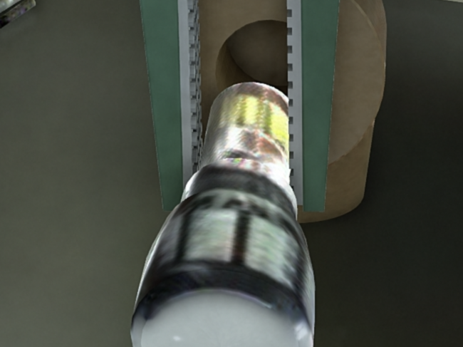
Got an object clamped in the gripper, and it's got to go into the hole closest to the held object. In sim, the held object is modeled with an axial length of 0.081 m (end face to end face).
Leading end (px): [253, 118]
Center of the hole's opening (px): [271, 74]
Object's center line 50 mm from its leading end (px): [233, 254]
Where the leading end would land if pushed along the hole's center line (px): [255, 104]
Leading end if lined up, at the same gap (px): [269, 87]
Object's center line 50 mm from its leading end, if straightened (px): [237, 195]
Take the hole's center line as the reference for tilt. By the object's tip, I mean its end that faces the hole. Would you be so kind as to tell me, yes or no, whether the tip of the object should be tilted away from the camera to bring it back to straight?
Yes
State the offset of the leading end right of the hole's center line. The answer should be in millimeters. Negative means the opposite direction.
-2.3
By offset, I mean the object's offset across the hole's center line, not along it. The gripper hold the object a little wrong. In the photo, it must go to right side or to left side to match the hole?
Right side
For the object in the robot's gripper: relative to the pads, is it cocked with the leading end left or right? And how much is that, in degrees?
Right, 2.8°
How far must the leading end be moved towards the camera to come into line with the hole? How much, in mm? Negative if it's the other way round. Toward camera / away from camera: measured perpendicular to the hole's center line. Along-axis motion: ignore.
+8.1
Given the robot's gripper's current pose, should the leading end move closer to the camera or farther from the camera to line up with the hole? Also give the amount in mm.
Closer, 8.1 mm
